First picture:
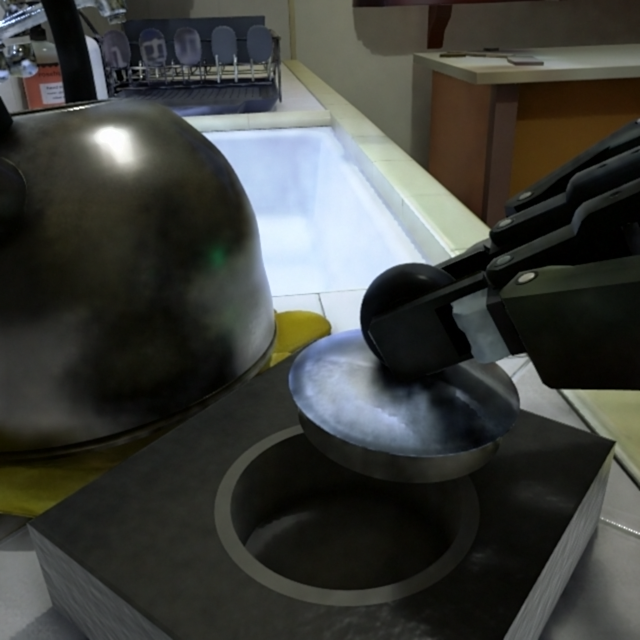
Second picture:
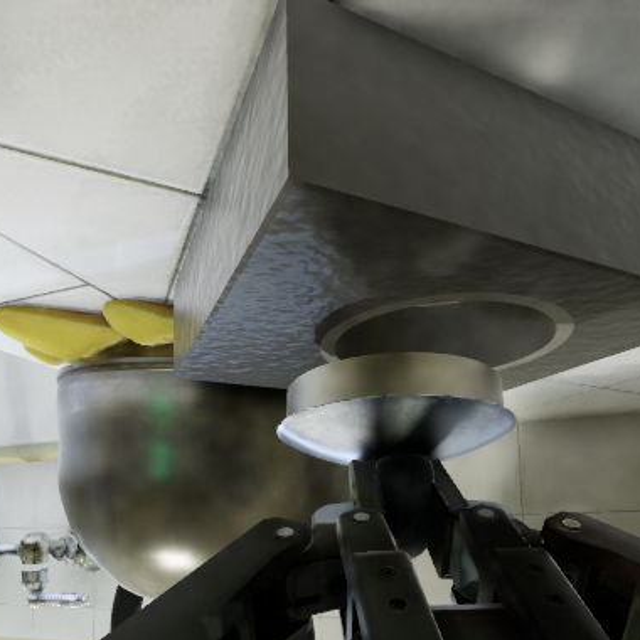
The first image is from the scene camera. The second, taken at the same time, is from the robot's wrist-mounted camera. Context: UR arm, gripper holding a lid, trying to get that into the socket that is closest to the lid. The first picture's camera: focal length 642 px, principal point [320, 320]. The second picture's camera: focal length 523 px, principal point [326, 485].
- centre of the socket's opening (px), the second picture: [440, 346]
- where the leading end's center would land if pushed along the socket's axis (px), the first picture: [397, 462]
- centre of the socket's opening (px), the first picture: [345, 495]
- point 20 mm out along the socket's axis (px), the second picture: [442, 401]
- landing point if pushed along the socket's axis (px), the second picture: [390, 332]
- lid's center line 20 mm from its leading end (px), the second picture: [393, 454]
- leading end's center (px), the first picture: [398, 413]

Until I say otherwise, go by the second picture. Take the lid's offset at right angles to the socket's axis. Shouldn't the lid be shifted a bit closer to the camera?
No

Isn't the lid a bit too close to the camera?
Yes
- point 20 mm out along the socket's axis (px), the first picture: [344, 446]
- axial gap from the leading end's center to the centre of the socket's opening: 20.9 mm

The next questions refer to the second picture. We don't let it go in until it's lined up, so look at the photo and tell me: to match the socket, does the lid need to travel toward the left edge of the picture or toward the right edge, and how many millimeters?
Toward the right edge, 16.8 mm

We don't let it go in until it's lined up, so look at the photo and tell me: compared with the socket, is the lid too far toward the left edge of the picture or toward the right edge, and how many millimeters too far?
Toward the left edge, 16.8 mm
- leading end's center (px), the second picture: [391, 394]

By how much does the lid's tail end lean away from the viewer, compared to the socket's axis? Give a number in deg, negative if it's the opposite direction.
-5

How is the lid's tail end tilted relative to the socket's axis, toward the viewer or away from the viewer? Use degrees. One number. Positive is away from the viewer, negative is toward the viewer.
-5
